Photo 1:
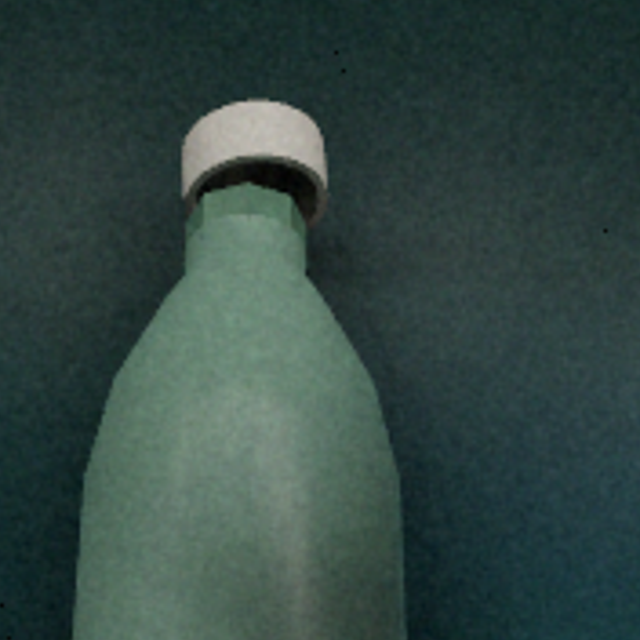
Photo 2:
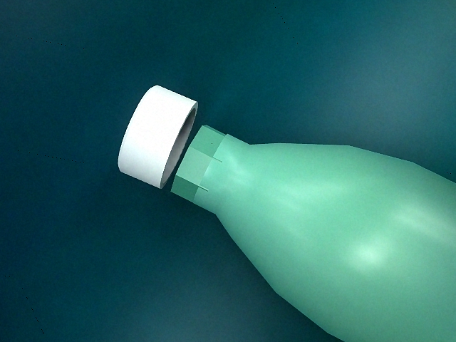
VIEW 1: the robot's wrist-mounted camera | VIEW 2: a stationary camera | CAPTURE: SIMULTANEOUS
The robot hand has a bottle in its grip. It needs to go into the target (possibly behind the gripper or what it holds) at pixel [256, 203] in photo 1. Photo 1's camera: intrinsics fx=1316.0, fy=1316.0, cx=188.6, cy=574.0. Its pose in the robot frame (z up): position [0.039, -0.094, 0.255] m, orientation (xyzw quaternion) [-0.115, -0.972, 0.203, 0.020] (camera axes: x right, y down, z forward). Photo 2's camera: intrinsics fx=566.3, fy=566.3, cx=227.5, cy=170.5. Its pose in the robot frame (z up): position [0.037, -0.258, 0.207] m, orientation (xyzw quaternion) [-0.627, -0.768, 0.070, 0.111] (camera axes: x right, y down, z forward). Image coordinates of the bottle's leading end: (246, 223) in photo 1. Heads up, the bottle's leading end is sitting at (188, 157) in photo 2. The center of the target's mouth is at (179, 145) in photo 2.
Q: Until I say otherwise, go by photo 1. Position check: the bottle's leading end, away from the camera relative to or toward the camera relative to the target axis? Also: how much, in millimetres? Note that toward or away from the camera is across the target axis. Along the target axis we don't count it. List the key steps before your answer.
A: Photo 1: leading end at (246, 223), target at (256, 203)
Photo 2: leading end at (188, 157), target at (179, 145)
Let g be the gap along the axis, d the offset away from photo 1's camera, and s the offset to the right in photo 1
s ≈ -2.3 mm
In photo 1 it looks 3.8 mm out along the axis: 0.78 g + 0.63 d = 3.8
In photo 2 it looks 4.3 mm out along the axis: 0.99 g + 0.11 d + 0.02 s = 4.3
Solving: g = 4.3 mm, d = 0.7 mm
Answer: away, 0.7 mm
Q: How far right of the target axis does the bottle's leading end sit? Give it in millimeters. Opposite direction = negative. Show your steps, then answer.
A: Leading end at (246, 223), target at (256, 203)
Gap along the axis ≈ 4.3 mm
Pushed straight in, it lands at (245, 206)
Its miss has a component of 11.1 px left
Scale that way ≈ 4.73 px/mm
Offset = 11.1 / 4.73 = 2.3 mm
Answer: -2.3
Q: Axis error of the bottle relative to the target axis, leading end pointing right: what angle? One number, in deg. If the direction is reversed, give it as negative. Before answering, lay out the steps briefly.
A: Leading end at (246, 223)
50 mm back along its center line: (242, 429)
If it were straight, that would be at (258, 430)
The difference has a component of 15.7 px left
At about 5.12 px/mm, that's 15.7 / 5.12 = 3.1 mm
Its back end leans asin(3.1 / 50) = 4° that way, so its leading end points right
Answer: 4
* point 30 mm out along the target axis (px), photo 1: (263, 323)
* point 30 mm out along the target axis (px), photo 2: (264, 181)
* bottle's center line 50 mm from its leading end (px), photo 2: (328, 226)
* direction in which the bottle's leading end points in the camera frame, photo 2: [-0.90, -0.44, 0.05]
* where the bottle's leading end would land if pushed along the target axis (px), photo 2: (176, 152)
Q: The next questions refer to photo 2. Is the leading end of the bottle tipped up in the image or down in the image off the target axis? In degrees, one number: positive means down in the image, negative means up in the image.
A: -3
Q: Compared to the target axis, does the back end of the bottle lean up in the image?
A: no
